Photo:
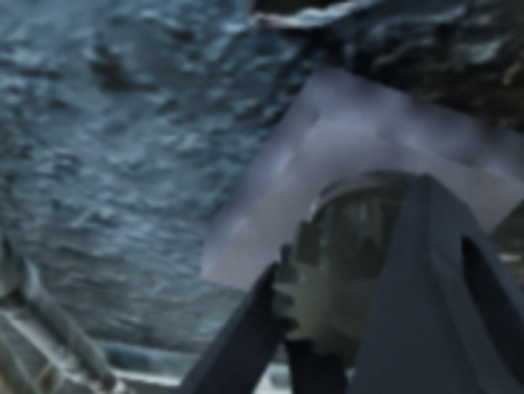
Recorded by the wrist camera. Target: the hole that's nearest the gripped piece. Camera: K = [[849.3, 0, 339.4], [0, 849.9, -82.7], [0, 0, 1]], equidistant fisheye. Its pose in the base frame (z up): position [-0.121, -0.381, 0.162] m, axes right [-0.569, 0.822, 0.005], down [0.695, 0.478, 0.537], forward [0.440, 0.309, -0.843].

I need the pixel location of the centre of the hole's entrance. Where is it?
(381, 215)

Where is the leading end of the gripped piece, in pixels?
(380, 233)

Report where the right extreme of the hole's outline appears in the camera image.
(452, 211)

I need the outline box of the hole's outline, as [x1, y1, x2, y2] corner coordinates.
[311, 170, 452, 255]

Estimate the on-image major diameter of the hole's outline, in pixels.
142 px

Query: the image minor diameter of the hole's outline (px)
85 px

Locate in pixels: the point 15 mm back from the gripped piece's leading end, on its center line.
(377, 285)

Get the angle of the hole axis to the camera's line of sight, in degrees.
52.6°

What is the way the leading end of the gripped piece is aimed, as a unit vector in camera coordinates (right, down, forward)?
[0.08, -0.37, 0.93]

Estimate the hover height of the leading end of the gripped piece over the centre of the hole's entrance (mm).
9.9 mm

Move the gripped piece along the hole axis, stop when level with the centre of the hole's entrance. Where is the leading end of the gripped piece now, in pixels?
(379, 196)

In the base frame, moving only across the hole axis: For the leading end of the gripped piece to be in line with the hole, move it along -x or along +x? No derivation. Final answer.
+x

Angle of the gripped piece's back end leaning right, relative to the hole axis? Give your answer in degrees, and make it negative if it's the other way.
-3.9

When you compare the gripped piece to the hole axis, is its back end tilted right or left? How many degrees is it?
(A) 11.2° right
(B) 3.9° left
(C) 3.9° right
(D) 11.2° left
B

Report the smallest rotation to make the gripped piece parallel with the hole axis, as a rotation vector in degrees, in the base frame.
[-10, 6, 0]

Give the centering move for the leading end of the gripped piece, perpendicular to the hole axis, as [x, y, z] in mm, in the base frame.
[5.1, 4.5, 0.0]

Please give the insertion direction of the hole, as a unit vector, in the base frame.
[0.00, 0.00, -1.00]

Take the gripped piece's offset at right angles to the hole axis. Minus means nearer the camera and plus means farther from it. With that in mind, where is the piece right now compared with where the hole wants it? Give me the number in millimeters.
-6.8 mm

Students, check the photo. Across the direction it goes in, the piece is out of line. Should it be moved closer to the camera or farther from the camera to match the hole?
Farther

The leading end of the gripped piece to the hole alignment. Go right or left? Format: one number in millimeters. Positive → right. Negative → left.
0.4

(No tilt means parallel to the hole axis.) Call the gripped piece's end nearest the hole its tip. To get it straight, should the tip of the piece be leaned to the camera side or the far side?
Lean it 11.2° to the camera side.

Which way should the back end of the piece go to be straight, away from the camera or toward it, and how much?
Away from the camera, 11.2 degrees.
